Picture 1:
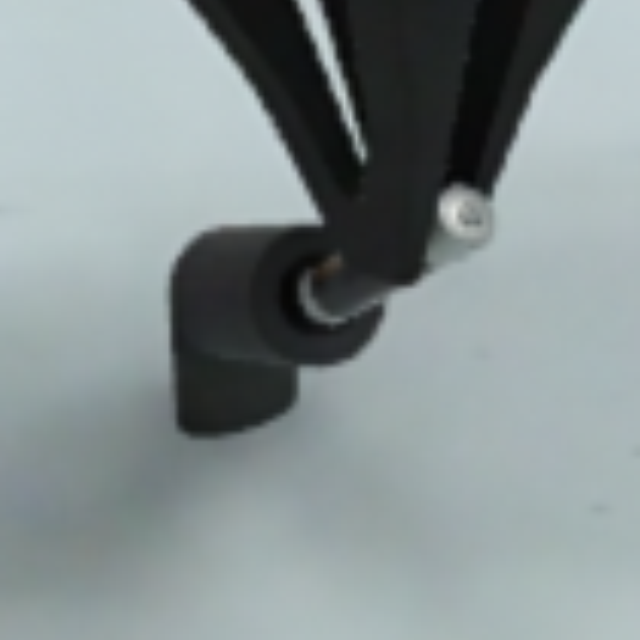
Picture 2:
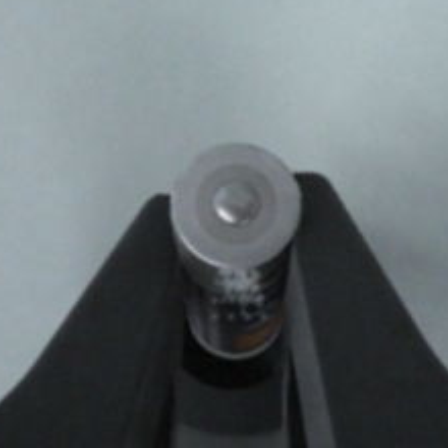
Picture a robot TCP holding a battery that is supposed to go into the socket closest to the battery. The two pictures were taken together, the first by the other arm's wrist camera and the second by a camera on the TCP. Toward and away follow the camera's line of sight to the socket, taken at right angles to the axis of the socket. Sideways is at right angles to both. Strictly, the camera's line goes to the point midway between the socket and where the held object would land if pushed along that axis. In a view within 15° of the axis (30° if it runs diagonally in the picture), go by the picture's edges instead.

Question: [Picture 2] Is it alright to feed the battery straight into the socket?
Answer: Not yet. Swing the battery's rear end 4° right and 19° to the far side, pivoting on its leading end. Then push it straight in.
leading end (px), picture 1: [325, 296]
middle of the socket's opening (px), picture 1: [319, 295]
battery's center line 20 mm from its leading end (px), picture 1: [387, 261]
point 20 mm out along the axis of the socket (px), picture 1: [372, 298]
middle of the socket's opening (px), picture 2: [228, 323]
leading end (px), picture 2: [235, 311]
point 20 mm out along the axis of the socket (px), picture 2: [268, 232]
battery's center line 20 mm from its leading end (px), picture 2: [235, 270]
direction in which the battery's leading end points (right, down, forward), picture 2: [-0.02, 0.45, 0.89]
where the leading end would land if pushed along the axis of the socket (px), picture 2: [230, 322]
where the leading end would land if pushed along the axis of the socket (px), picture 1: [318, 296]

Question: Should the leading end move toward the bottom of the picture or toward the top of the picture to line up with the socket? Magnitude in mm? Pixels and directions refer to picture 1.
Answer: 0.2 mm up

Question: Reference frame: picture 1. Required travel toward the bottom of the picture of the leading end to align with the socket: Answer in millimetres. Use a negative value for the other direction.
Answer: -0.2
